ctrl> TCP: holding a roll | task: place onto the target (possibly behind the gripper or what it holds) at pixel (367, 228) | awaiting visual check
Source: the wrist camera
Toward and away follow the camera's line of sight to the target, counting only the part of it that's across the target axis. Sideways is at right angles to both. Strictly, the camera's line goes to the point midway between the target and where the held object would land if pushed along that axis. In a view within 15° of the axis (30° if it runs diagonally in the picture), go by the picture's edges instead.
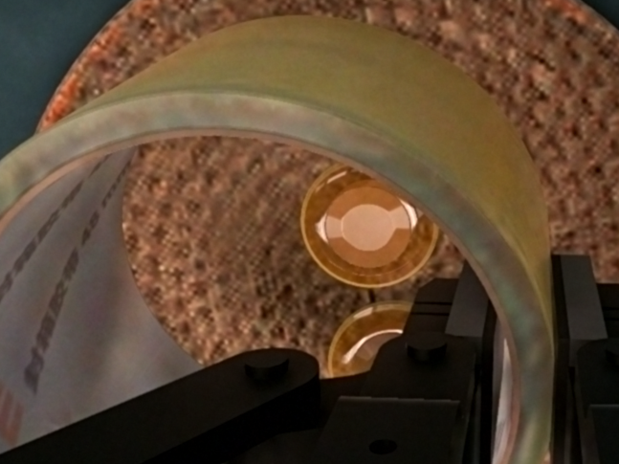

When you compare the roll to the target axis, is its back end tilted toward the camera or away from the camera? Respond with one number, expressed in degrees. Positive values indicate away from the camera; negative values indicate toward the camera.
5
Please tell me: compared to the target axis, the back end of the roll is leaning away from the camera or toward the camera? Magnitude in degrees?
Away, 5°
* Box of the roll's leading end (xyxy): [90, 16, 547, 431]
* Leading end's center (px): x=322, y=241
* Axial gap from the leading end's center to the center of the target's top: 19.0 mm
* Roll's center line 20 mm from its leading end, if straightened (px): x=300, y=279
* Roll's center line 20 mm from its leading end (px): x=297, y=288
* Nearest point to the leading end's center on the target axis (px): x=353, y=258
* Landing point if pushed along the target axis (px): x=339, y=212
